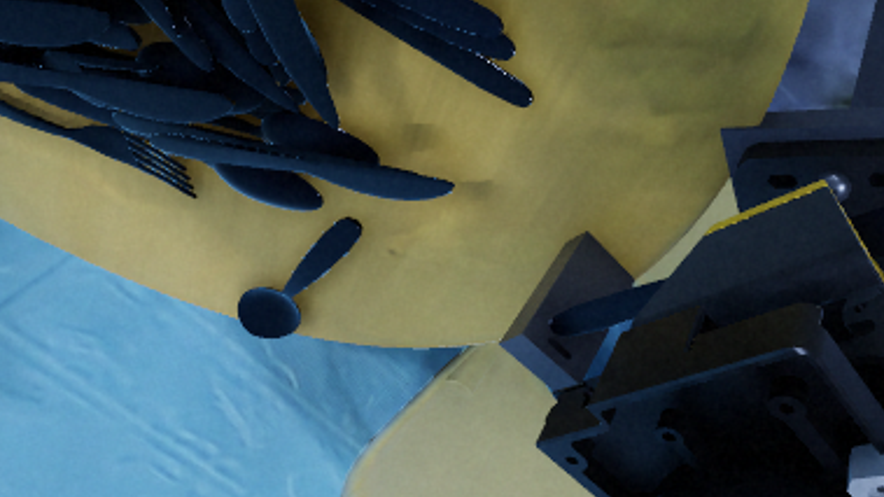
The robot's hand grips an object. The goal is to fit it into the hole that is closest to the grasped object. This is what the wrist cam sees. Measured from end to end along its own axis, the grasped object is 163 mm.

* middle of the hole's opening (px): (559, 348)
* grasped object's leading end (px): (553, 329)
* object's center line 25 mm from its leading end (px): (601, 315)
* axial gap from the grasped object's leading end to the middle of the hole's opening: 0.4 mm
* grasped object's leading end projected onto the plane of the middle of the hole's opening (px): (553, 329)

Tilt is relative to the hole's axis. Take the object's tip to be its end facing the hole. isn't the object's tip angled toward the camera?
yes

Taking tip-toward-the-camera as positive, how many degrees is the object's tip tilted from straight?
2 degrees

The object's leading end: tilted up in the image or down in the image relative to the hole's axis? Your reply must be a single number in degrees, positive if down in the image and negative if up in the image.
-4

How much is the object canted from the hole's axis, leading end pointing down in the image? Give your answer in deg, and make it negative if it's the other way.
-4
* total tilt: 5°
